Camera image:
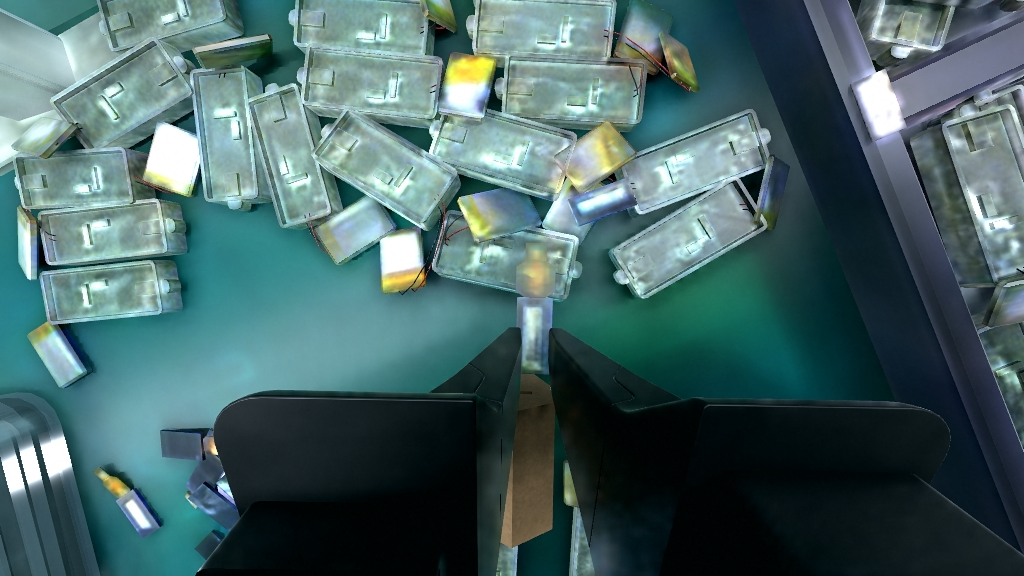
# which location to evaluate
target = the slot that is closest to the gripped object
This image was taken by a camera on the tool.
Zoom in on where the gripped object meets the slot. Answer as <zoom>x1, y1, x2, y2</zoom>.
<zoom>460, 240, 650, 430</zoom>
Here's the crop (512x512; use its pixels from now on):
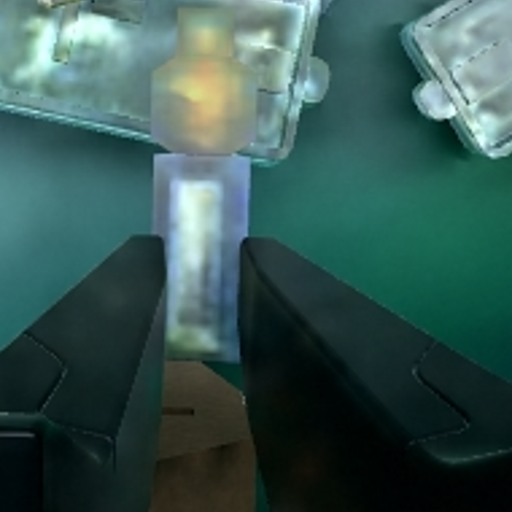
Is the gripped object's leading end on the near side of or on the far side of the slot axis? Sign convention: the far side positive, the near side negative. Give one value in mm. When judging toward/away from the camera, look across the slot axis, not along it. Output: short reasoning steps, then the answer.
Leading end at (196, 360), slot at (144, 411)
Gap along the axis ≈ 9.0 mm
Pushed straight in, it lands at (195, 430)
Its miss has a component of 17.7 px to the near side
Scale that way ≈ 3.06 px/mm
Offset = 17.7 / 3.06 = 5.8 mm
Final answer: -5.8
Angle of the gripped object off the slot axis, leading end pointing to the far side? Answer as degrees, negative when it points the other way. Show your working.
If it were straight, the gripped object would be seen about 72° from end-on
It's seen about 74° from end-on
Its back end leans 74 - 72 = 2° to the far side, so its leading end points to the near side
Final answer: -2
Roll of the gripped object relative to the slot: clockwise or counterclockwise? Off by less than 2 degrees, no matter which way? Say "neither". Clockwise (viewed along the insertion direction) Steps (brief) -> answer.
Across its leading end, its midline runs from (149, 357) to (244, 362)
Matched to the slot, that would run from (149, 359) to (244, 361)
So it's rolled about 6° clockwise
Final answer: Clockwise
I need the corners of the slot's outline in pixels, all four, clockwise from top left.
(97, 406), (192, 408), (193, 415), (96, 414)
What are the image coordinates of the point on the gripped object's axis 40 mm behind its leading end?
(203, 39)
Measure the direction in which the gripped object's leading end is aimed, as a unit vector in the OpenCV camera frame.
[-0.02, 1.00, 0.02]
